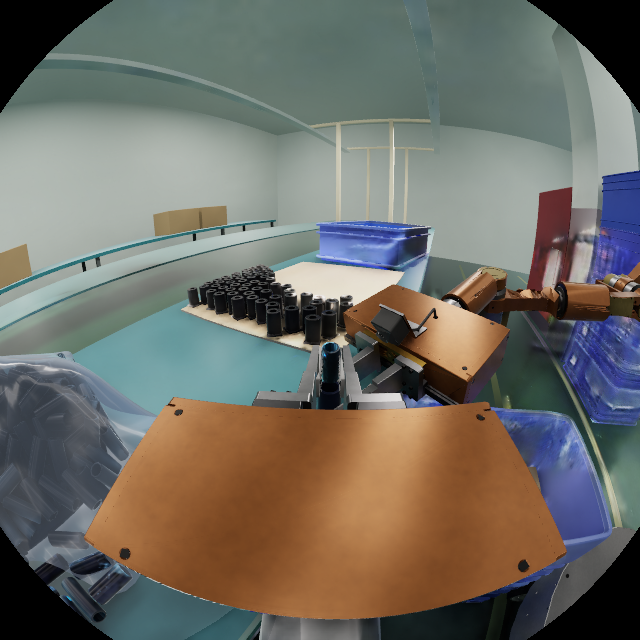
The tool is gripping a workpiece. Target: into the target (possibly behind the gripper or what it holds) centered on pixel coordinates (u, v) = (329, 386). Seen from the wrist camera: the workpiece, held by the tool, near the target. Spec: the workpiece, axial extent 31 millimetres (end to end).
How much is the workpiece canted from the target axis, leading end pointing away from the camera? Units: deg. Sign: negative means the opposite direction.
11
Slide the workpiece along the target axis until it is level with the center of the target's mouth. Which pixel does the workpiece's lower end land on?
x=330, y=386
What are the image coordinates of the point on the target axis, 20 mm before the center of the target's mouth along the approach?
x=330, y=365
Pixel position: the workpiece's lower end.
x=330, y=377
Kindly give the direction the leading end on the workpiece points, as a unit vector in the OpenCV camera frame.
[0.02, 0.82, 0.57]
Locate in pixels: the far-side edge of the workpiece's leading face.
x=330, y=371
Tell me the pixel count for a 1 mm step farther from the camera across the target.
0.8
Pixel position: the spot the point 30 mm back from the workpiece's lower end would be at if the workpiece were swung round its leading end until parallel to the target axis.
x=331, y=343
